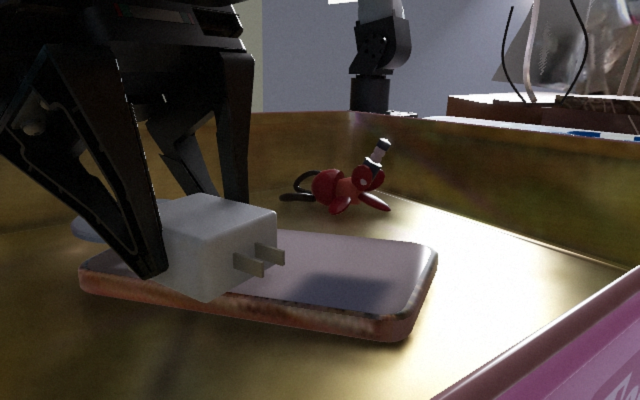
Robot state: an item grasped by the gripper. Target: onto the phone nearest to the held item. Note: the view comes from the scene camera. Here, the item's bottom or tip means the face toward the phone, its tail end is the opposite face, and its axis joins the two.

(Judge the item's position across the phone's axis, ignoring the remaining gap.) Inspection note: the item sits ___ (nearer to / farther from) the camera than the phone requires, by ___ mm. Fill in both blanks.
Nearer to, 14.2 mm
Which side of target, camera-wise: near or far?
Near.
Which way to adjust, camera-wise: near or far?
Far.
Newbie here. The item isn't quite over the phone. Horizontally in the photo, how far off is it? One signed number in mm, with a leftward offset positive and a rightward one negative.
+28.8 mm
